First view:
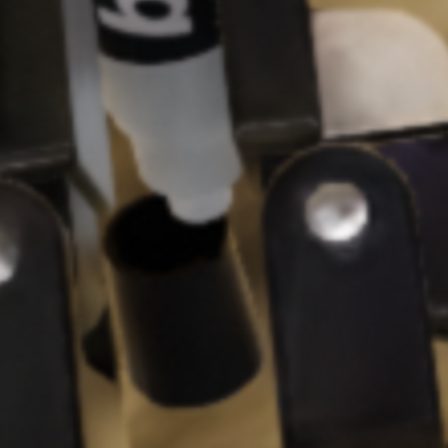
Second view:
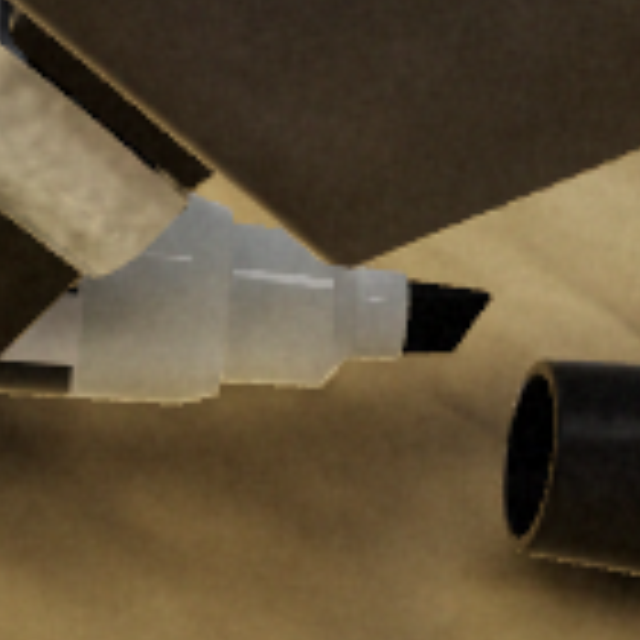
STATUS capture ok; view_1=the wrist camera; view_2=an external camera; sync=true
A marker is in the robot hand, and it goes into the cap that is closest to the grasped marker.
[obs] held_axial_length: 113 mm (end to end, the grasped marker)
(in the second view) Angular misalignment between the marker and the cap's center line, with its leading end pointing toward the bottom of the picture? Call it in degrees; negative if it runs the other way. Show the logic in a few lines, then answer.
Leading end at (487, 312)
20 mm back along its center line: (233, 292)
If it were straight, that would be at (235, 280)
The difference has a component of 11.2 px toward the bottom of the picture
At about 12.95 px/mm, that's 11.2 / 12.95 = 0.9 mm
Its back end leans asin(0.9 / 20) = 3° that way, so its leading end points toward the top of the picture
Answer: -3
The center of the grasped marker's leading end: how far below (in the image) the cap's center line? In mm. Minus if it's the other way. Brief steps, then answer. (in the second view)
Leading end at (487, 312), cap at (528, 455)
Gap along the axis ≈ 4.7 mm
Pushed straight in, it lands at (545, 319)
Its miss has a component of 136.4 px toward the top of the picture
Scale that way ≈ 12.76 px/mm
Offset = 136.4 / 12.76 = 10.7 mm
Answer: -10.7
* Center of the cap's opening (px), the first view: (164, 232)
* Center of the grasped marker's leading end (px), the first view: (211, 251)
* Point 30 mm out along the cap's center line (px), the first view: (119, 39)
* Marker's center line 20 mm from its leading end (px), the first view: (185, 114)
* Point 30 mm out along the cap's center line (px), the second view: (151, 410)
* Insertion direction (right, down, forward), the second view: [0.99, 0.12, 0.11]
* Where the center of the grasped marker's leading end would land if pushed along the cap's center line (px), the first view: (217, 279)
